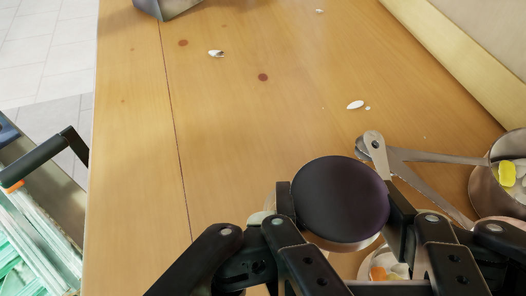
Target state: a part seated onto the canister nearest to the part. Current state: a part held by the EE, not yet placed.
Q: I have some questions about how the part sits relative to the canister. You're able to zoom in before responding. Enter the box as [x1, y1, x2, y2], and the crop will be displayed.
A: [220, 66, 450, 296]
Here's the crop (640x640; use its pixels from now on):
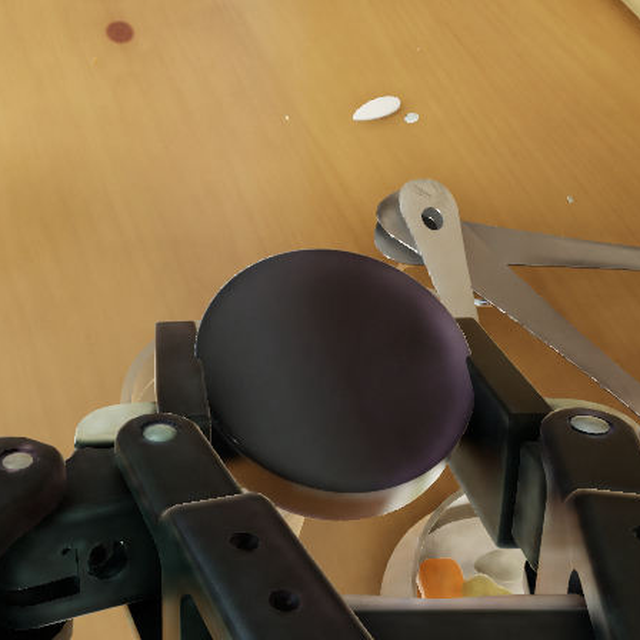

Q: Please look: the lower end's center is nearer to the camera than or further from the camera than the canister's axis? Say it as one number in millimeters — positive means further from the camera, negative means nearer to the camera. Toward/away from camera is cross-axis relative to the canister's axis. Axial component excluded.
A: -3.9

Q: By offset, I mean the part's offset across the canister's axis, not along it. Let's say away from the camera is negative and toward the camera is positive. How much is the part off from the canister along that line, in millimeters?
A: +3.9 mm

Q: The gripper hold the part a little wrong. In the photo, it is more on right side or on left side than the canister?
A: Right side

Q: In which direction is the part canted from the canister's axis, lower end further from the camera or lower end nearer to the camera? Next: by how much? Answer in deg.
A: 0.6° further

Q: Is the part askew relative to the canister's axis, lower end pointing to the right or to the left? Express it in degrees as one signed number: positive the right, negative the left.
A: -0.4

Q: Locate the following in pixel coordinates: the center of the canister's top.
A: [221, 403]

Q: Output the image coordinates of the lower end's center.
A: [322, 393]

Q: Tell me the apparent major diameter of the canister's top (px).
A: 204

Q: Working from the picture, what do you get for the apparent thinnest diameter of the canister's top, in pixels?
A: 179

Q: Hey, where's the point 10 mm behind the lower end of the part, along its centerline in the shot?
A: [331, 364]

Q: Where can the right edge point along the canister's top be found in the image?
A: [323, 425]

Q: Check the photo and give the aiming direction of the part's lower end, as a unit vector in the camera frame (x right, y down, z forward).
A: [0.04, 0.61, 0.79]

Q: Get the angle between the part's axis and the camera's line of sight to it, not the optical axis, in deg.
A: 29.3

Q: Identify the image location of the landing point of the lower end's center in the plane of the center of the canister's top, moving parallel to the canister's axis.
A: [309, 441]

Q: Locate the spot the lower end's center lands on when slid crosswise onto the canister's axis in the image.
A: [225, 353]
